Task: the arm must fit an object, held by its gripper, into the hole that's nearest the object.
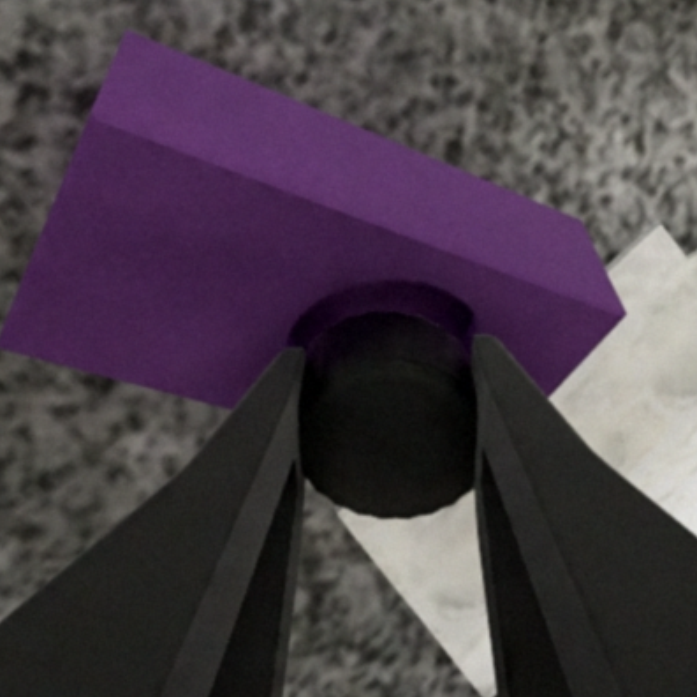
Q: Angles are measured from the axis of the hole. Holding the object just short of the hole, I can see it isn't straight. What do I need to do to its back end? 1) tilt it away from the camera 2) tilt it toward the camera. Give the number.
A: 1
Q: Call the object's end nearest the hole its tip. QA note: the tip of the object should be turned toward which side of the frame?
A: Left
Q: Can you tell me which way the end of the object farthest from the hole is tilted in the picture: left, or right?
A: Left
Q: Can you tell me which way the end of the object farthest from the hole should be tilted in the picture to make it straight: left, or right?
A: Right
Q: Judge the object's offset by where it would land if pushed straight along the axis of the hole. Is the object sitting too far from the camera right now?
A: No
